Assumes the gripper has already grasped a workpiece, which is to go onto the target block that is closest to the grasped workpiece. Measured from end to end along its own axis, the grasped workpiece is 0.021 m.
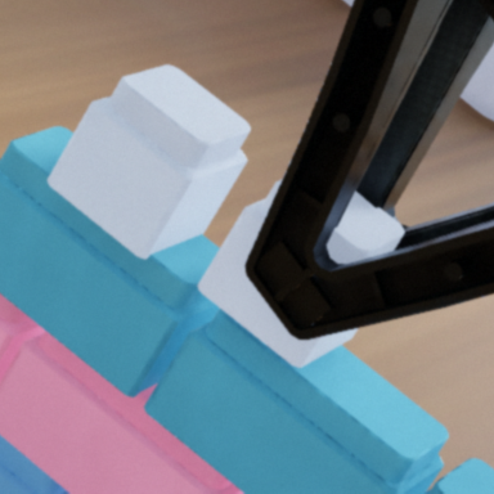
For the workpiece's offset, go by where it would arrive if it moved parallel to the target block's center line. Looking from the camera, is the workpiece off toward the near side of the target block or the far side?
Far side
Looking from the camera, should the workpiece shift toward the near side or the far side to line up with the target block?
Near side
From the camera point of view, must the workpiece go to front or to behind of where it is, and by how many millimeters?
To front, 2 mm
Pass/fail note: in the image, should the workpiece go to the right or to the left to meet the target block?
To the right
